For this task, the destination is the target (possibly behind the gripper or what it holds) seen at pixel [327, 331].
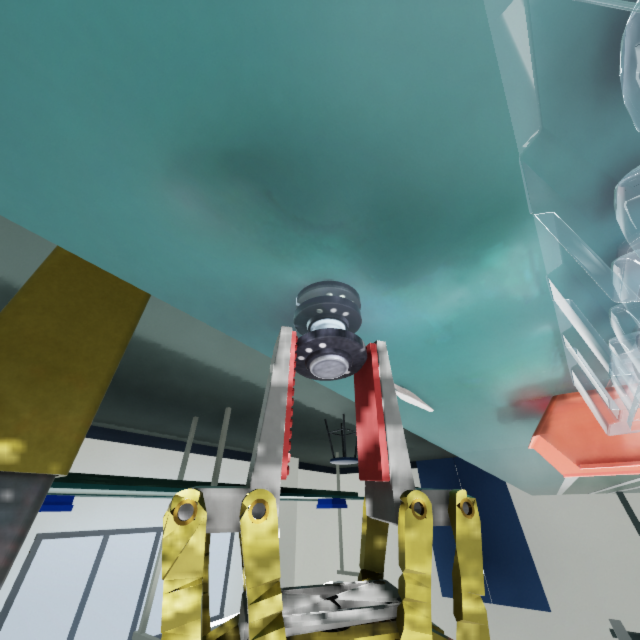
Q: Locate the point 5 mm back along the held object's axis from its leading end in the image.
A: (328, 360)
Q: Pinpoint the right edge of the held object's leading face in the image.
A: (365, 350)
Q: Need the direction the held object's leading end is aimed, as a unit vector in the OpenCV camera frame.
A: [-0.03, -0.73, 0.68]
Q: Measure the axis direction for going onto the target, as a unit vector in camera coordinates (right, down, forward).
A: [-0.01, -0.82, 0.58]
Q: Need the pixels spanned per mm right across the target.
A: 1.9
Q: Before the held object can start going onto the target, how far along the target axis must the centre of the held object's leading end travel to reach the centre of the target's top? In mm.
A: 13.6 mm
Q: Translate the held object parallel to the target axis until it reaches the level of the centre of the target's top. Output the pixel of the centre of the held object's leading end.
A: (327, 328)
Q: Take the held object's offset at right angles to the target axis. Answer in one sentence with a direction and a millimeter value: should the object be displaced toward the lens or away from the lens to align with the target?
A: It should be displaced 2.9 mm away from the lens.
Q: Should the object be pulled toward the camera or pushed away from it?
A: pushed
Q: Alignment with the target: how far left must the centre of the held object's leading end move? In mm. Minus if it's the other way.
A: -0.2
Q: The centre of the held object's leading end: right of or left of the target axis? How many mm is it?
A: left, 0.2 mm
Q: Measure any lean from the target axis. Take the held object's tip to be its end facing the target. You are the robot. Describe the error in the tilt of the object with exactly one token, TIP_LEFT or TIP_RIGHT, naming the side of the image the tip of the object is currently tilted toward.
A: TIP_LEFT
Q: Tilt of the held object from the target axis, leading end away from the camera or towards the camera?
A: away
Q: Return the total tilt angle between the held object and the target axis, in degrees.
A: 8 deg
